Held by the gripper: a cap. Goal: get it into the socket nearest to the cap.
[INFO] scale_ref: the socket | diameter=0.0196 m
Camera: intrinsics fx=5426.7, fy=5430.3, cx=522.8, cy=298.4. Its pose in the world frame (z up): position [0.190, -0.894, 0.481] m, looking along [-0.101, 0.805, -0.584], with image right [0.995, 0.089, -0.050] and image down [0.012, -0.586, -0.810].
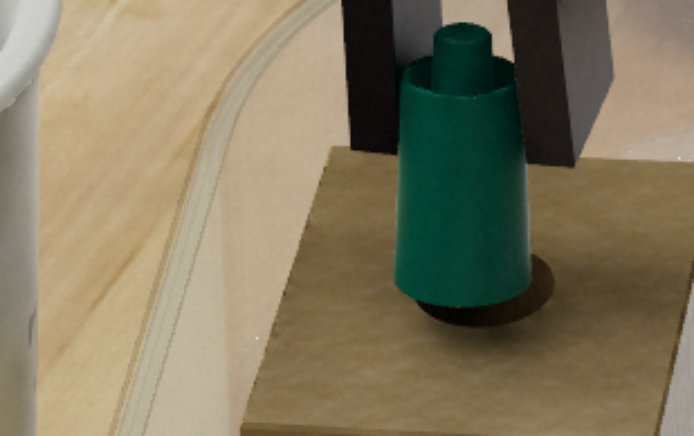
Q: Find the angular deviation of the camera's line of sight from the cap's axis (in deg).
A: 66 degrees
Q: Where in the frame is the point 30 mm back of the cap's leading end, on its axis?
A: (463, 74)
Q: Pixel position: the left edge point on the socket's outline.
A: (412, 290)
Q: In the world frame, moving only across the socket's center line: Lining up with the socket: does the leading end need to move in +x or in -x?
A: +x
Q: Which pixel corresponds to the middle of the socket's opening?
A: (483, 285)
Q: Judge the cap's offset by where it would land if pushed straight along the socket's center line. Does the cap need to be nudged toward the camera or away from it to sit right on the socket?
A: Away from it
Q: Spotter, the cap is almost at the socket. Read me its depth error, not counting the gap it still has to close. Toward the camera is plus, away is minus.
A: +8 mm
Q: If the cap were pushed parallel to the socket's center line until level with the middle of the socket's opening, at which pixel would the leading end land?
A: (465, 320)
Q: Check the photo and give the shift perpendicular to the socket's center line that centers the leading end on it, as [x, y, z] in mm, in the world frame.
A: [1.7, 8.2, 0.0]
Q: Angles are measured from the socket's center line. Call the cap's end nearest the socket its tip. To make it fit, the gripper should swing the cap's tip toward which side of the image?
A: Right
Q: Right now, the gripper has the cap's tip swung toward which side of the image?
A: Left
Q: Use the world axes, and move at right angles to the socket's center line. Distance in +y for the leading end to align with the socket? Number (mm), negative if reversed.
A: 8
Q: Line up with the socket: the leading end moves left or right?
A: right
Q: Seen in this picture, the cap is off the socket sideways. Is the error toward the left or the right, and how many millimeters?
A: Toward the left, 3 mm
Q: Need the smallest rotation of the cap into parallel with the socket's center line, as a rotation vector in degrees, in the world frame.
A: [12, -2, 0]
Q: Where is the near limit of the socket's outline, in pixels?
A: (486, 327)
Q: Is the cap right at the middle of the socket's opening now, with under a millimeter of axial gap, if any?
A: no
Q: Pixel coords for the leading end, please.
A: (462, 278)
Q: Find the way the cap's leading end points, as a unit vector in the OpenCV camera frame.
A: [-0.01, 0.91, 0.42]
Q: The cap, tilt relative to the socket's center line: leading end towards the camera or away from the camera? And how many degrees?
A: towards, 11 degrees
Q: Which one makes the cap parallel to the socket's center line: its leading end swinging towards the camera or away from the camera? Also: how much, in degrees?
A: away, 11 degrees
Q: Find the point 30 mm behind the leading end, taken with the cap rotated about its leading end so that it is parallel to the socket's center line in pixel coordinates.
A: (449, 95)
